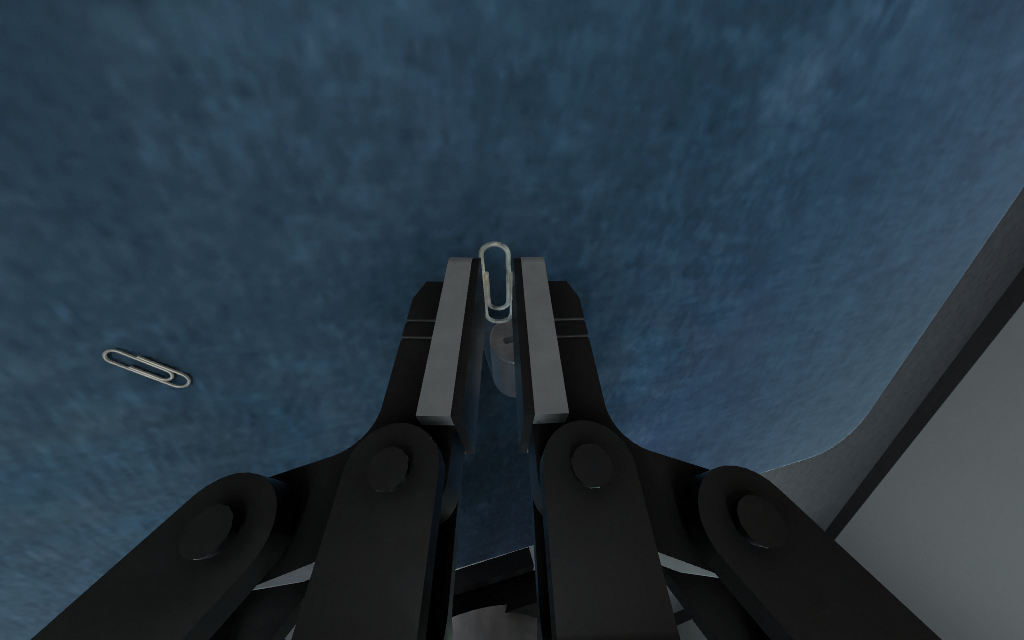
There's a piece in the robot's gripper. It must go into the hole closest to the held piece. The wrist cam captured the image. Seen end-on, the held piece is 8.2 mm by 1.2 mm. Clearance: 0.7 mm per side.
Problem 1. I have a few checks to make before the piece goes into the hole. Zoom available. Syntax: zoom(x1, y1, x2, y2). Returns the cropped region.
zoom(420, 220, 580, 380)
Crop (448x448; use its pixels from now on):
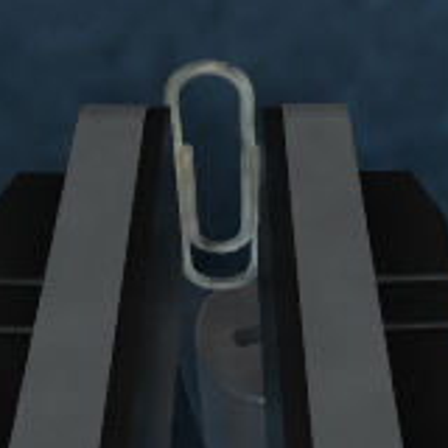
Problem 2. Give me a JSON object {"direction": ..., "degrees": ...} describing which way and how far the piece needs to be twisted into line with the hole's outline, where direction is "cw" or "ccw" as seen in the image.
{"direction": "ccw", "degrees": 15}
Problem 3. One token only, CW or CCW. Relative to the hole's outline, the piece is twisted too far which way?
CW
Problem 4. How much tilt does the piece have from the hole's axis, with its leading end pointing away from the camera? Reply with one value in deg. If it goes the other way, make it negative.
-1
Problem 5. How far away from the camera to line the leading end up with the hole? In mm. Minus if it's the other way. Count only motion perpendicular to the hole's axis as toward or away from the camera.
2.4
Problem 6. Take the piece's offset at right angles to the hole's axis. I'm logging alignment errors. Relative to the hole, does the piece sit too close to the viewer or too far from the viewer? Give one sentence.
It sits too close to the viewer.
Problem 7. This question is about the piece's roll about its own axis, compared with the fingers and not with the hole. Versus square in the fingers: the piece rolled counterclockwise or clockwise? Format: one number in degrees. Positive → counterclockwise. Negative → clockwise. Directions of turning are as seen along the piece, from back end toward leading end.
1
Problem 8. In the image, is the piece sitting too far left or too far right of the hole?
Left
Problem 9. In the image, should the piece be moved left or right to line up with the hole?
Right
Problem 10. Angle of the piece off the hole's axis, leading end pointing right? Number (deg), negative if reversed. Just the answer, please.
-1
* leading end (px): (222, 287)
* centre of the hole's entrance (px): (273, 329)
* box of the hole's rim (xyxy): [230, 311, 315, 348]
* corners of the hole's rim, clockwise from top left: (230, 331), (308, 311), (315, 328), (236, 348)
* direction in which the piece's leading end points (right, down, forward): [-0.01, 0.61, 0.79]
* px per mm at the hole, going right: 8.6
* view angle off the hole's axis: 33°
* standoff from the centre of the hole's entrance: 11.7 mm
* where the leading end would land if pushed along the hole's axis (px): (225, 347)
